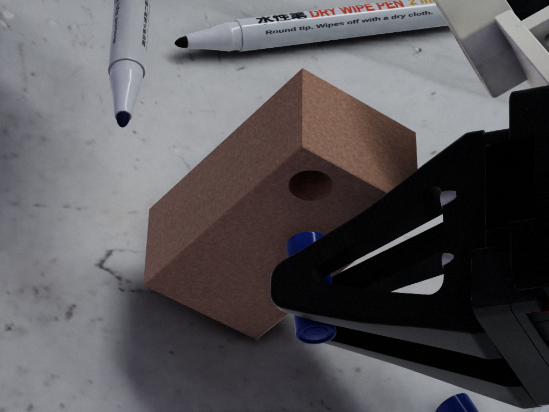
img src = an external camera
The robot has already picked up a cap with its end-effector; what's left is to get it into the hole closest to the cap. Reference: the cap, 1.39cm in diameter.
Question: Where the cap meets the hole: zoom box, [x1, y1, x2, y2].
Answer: [160, 150, 420, 410]
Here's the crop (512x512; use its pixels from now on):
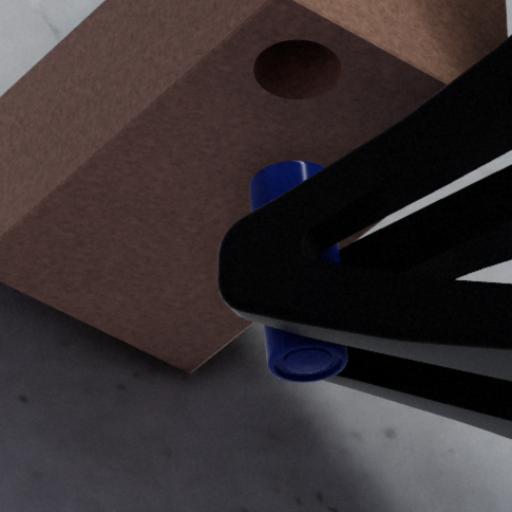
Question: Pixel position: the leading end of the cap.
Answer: [291, 182]
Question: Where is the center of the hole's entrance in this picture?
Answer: [297, 69]
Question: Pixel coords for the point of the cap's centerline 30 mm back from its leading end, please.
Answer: [305, 341]
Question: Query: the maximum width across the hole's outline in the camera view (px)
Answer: 88 px
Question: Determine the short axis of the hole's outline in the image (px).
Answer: 60 px
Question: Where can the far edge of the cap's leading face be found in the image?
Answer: [290, 204]
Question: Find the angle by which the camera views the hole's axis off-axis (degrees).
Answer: 47 deg
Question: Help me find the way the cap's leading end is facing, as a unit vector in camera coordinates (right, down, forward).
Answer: [-0.07, -0.84, 0.54]
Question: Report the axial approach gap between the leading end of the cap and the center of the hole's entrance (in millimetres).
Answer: 15.4 mm
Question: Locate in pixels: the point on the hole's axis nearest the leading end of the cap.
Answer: [297, 140]
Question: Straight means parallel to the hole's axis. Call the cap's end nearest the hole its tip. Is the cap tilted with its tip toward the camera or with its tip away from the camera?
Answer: It's tilted 9° with its tip toward the camera.
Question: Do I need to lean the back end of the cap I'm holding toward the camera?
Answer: Yes.
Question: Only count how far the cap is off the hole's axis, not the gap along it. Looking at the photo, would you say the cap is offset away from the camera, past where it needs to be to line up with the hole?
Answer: Yes
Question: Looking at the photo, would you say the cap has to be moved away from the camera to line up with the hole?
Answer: No
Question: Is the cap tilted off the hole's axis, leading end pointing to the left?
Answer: yes
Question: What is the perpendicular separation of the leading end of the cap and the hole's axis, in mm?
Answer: 10.6 mm
